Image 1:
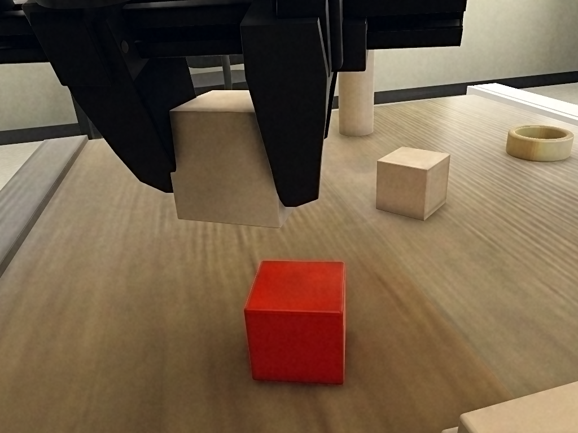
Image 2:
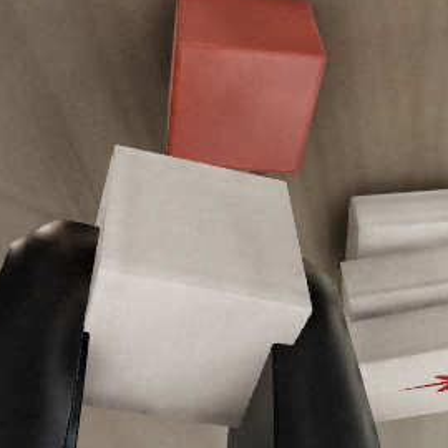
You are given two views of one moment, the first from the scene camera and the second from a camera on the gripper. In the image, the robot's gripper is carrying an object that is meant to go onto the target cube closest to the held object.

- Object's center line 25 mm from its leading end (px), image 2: [180, 341]
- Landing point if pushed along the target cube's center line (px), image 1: [257, 292]
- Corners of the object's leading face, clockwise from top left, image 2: [114, 143], [286, 180], [233, 297], [84, 270]
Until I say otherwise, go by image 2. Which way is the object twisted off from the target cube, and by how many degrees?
Clockwise, 10°
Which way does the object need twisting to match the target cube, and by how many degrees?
Counterclockwise, 10°
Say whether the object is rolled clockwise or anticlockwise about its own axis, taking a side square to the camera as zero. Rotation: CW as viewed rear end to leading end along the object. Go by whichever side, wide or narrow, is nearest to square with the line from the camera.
Clockwise
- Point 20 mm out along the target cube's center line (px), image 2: [248, 173]
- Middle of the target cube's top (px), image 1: [297, 283]
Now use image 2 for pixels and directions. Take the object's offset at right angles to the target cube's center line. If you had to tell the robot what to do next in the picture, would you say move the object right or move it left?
I'd say move it right.
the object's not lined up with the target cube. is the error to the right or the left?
to the left
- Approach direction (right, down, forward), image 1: [0.06, 0.90, 0.43]
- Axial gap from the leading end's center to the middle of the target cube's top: 30.0 mm
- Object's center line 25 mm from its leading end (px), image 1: [239, 113]
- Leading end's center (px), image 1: [248, 202]
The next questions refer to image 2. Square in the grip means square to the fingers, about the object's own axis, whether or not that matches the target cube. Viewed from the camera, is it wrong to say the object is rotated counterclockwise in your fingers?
Yes
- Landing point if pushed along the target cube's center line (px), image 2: [181, 131]
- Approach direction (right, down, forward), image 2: [0.00, -0.66, 0.75]
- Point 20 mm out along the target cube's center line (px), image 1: [294, 226]
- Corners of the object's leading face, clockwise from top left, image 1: [177, 219], [222, 182], [310, 188], [280, 229]
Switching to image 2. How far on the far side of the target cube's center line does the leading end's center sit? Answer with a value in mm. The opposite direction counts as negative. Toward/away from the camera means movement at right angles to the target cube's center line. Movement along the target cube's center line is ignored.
3.4
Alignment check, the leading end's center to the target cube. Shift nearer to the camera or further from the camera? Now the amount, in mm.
Nearer, 3.4 mm
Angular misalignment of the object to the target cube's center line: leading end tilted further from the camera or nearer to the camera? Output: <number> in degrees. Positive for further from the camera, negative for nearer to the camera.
1
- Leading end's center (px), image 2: [180, 228]
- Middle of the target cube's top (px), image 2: [241, 114]
